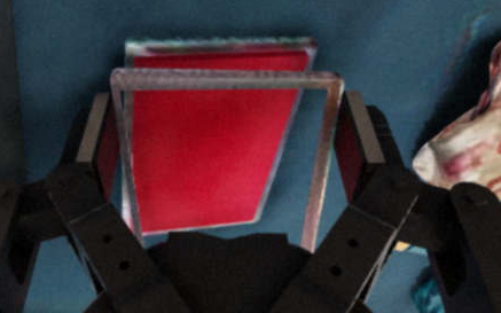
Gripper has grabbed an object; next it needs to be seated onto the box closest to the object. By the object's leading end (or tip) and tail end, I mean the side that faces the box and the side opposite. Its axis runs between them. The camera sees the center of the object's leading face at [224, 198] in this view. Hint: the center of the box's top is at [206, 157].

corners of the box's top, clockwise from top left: [134, 61], [310, 54], [254, 220], [127, 235]
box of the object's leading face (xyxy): [110, 66, 346, 290]
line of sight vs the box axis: 50°
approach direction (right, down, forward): [-0.20, -0.66, 0.73]
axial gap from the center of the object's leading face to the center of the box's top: 27.6 mm
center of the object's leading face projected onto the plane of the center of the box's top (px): [208, 152]

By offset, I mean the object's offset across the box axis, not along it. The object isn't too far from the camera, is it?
No, it isn't.

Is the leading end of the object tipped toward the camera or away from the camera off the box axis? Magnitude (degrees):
away, 10°

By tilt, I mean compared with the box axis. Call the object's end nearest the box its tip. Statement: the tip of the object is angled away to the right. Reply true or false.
true

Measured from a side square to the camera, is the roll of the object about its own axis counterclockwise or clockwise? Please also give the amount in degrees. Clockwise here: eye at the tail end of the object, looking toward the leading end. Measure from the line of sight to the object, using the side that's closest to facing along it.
clockwise, 2°

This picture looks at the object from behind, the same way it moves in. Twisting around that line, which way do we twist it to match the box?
Clockwise.

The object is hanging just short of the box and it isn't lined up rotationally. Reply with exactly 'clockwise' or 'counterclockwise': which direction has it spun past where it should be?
counterclockwise
